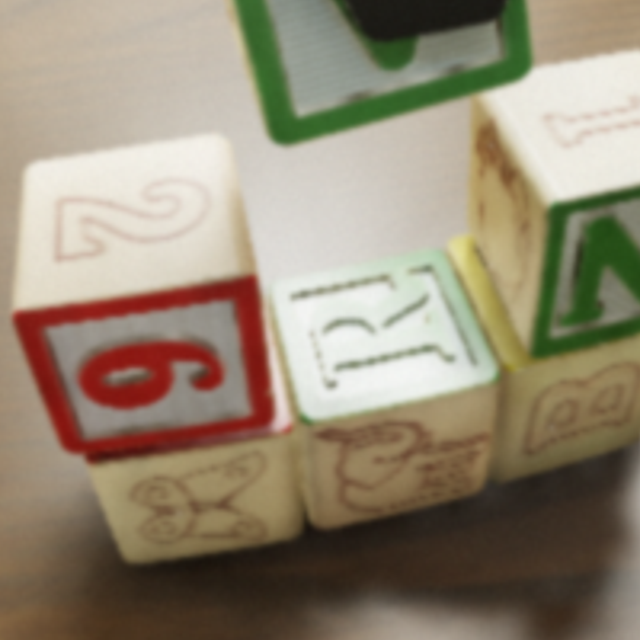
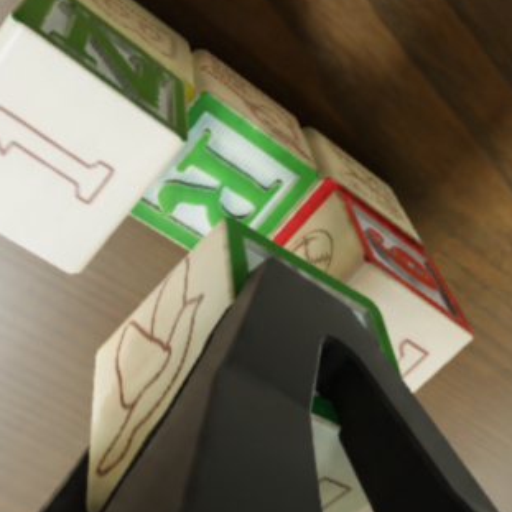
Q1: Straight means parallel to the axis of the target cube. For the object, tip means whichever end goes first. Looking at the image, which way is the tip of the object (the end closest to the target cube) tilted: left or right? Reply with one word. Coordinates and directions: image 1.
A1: right
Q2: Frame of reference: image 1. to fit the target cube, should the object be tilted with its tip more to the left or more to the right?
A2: left
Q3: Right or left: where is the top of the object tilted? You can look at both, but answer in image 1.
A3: left
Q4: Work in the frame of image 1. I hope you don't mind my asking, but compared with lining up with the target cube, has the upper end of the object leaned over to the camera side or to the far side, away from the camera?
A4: Far side
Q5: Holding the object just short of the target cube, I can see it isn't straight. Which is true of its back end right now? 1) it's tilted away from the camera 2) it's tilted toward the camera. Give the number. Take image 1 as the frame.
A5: 1
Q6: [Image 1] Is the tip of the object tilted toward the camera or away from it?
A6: toward
